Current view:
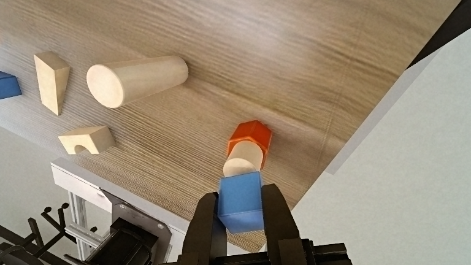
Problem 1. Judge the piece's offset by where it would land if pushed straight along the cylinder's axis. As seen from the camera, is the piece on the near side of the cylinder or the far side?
far

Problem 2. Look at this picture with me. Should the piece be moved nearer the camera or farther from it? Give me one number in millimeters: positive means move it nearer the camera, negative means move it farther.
+1.8 mm

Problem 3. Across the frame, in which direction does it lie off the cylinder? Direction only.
right

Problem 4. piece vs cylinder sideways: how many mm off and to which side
6.1 mm, right

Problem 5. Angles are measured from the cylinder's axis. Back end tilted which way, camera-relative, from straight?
Away from the camera.

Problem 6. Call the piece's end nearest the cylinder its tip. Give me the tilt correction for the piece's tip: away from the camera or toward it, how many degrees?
Away from the camera, 10°

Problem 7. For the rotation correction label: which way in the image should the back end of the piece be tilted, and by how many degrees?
Left, 18°
